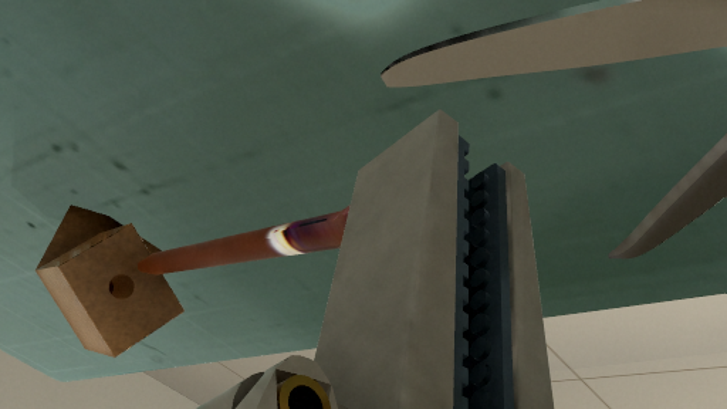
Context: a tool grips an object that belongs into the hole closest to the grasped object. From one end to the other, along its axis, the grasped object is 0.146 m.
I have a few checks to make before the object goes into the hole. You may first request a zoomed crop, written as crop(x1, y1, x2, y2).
crop(60, 180, 210, 330)
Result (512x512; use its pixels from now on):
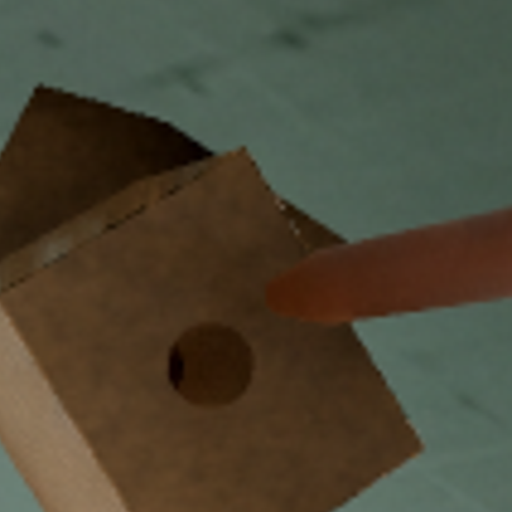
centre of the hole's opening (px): [211, 365]
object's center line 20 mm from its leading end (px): [360, 279]
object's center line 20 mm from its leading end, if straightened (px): [343, 288]
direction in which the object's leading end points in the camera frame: [-0.56, 0.13, 0.82]

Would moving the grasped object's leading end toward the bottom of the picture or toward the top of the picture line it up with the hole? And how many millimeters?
6.3 mm down

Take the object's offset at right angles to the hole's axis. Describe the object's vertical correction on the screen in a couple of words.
Move it down

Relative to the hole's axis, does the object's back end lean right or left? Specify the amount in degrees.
4° right

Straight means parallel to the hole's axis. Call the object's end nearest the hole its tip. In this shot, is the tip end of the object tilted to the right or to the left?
It's tilted to the left.
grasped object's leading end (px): [282, 295]

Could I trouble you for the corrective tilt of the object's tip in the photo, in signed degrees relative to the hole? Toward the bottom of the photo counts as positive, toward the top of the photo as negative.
-2°

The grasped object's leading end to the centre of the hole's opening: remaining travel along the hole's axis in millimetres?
Hard to tell when looking along the axis: probably 0 to 9 mm. A look from the side would help.
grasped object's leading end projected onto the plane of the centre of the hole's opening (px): [276, 296]
